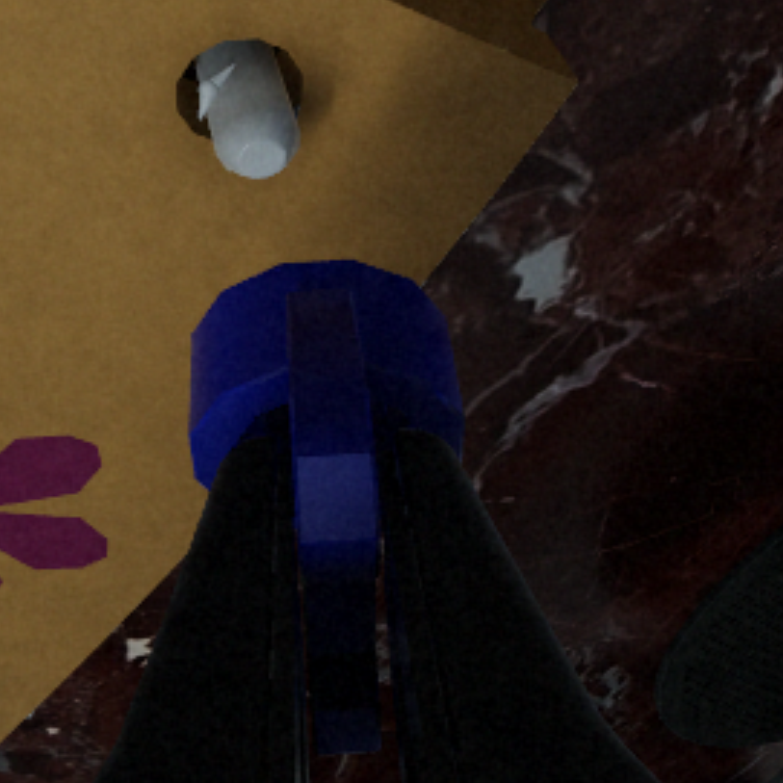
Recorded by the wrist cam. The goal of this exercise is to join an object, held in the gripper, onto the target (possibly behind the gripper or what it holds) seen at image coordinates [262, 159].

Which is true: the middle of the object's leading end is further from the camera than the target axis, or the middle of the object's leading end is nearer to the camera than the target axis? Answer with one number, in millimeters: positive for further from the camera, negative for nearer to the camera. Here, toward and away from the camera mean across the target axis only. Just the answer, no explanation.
-3.8
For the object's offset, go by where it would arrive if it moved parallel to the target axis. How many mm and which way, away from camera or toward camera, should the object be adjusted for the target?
3.8 mm away from the camera.
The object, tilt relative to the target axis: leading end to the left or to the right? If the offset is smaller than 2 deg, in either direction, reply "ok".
Right
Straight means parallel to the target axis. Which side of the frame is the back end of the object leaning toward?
Left
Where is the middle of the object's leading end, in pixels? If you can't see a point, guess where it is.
(320, 345)
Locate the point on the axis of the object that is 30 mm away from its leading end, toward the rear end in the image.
(342, 639)
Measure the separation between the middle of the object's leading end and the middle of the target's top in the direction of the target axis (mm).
32.1 mm
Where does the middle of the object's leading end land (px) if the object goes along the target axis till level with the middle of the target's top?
(257, 131)
